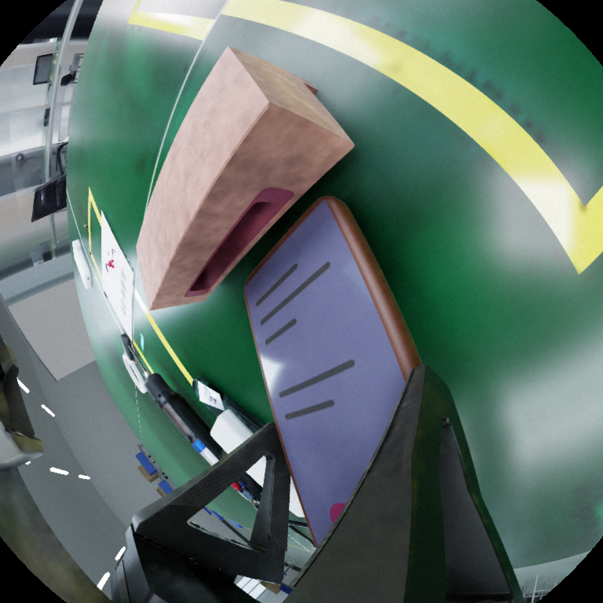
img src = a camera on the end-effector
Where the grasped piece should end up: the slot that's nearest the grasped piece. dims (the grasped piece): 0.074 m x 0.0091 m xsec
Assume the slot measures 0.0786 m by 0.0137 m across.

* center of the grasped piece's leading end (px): (283, 243)
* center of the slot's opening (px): (225, 255)
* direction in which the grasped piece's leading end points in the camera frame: [-0.28, -0.87, 0.41]
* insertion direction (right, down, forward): [-0.39, -0.90, 0.18]
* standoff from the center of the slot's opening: 6.2 mm
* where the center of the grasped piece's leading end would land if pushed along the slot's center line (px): (278, 232)
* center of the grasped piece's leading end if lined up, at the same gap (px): (229, 266)
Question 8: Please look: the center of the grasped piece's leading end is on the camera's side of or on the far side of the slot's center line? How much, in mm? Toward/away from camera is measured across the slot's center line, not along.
camera's side, 1.3 mm
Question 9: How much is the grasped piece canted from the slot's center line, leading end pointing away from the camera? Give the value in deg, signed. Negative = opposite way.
13
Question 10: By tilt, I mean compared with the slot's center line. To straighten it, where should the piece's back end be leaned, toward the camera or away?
It should be leaned away from the camera.
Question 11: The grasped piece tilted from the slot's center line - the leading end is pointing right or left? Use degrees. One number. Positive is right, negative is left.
6
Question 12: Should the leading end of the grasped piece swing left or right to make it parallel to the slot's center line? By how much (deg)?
left, 6 degrees
